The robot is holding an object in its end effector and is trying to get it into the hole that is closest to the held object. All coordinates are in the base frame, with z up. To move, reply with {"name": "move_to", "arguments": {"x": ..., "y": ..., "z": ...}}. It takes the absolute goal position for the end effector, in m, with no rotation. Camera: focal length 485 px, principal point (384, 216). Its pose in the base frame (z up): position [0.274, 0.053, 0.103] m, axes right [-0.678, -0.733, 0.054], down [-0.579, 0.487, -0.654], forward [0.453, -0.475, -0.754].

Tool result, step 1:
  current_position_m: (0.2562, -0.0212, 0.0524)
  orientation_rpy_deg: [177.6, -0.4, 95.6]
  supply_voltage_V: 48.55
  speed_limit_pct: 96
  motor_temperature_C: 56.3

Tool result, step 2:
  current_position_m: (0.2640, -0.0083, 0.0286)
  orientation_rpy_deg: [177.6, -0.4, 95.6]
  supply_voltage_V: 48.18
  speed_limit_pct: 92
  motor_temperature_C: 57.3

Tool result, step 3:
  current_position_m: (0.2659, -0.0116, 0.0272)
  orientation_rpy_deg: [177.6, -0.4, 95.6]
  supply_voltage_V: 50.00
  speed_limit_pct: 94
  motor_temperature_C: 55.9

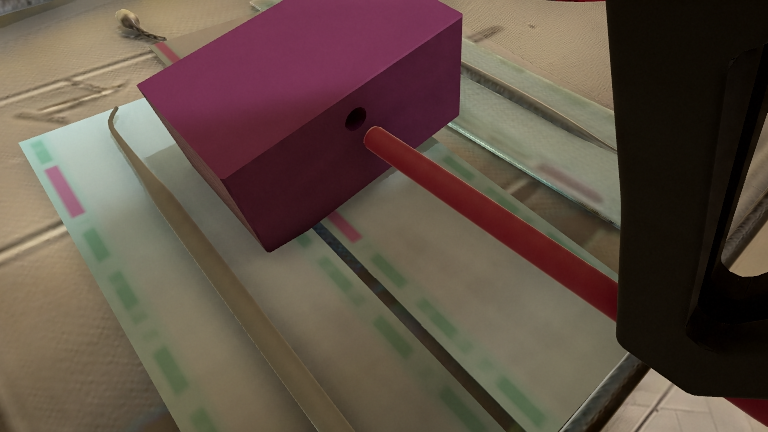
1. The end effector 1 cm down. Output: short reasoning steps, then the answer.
Now at (0.2659, -0.0116, 0.0272)
Move by (0.0000, 0.0000, -0.0100)
x: 0.2659 + 0.0000 = 0.2659
y: -0.0116 + 0.0000 = -0.0116
z: 0.0272 - 0.0100 = 0.0172
Answer: {"name": "move_to", "arguments": {"x": 0.2659, "y": -0.0116, "z": 0.0172}}

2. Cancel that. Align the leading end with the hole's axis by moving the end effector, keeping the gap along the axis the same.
{"name": "move_to", "arguments": {"x": 0.2658, "y": -0.0141, "z": 0.0254}}

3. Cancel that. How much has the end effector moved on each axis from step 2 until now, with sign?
(0.0019, -0.0033, -0.0014)
